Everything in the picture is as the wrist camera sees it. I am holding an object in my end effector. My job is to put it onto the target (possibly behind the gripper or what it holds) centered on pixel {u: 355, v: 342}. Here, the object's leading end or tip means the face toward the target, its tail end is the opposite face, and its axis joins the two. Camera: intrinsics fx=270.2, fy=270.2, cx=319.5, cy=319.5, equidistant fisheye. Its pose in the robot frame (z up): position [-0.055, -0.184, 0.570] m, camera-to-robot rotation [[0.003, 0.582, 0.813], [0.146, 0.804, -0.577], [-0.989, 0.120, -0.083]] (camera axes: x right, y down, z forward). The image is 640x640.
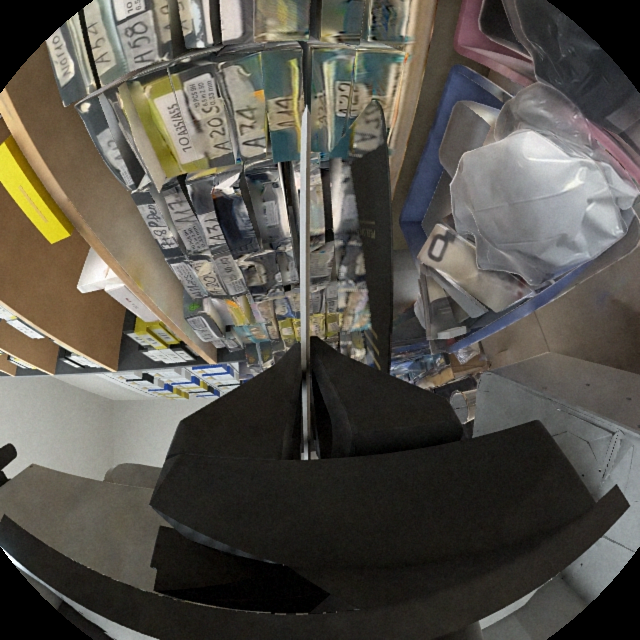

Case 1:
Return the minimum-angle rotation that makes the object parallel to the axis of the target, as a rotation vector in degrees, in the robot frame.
[-6, 3, 0]
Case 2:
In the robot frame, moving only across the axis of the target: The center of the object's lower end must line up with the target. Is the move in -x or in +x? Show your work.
Move down in the image ≈ -5.7 mm, along [0.48, 0.88, 0.00]
Move away from the camera ≈ -7.2 mm, along [0.88, -0.48, 0.00]
x: -5.7 × 0.48 + -7.2 × 0.88 = -9.1 mm
Answer: -x
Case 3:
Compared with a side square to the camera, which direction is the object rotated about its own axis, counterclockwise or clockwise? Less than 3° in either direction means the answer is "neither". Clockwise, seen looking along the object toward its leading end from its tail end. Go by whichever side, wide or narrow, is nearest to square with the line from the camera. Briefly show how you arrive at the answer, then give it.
Across its leading end, its midline runs from (308, 148) to (309, 476)
Square to the camera, that would run from (305, 190) to (313, 530)
So it's rolled about 31° clockwise
Answer: Clockwise
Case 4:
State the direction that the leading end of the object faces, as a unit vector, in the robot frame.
[0.05, 0.10, -0.99]
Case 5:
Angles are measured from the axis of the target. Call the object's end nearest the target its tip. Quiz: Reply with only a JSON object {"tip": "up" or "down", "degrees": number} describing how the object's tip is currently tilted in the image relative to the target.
{"tip": "down", "degrees": 6}
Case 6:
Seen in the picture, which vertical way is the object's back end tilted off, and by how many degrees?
Up, 6°
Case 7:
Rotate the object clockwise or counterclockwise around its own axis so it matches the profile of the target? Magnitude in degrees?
0°
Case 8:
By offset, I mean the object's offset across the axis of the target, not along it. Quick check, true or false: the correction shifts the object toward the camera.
True
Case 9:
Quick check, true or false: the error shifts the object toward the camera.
False
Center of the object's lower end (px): (307, 360)
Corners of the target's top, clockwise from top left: (376, 88), (372, 520), (343, 422), (326, 154)
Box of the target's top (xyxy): [326, 88, 376, 520]
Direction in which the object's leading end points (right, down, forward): [1.00, -0.01, 0.07]
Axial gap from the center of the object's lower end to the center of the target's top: 22.7 mm
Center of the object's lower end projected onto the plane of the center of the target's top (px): (354, 354)
